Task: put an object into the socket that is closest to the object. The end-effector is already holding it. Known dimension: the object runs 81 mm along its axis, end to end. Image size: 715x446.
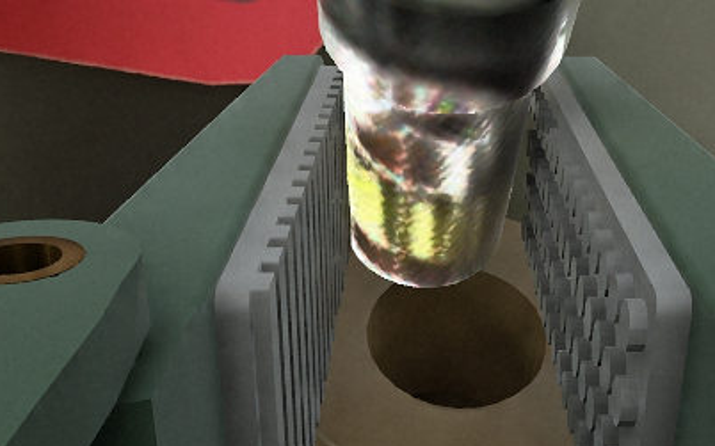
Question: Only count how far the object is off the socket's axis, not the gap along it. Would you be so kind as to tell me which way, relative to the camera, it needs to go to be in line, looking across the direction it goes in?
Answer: Away from the camera
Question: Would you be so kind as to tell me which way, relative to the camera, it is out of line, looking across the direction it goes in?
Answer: Toward the camera
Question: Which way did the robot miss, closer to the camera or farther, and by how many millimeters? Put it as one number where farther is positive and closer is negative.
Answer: -0.6 mm
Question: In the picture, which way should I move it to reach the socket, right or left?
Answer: right
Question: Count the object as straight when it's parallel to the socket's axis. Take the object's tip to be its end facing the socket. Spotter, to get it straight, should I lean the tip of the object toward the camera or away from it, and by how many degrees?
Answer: Toward the camera, 7.4°
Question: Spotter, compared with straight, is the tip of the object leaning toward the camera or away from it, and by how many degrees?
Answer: Away from the camera, 7.4°
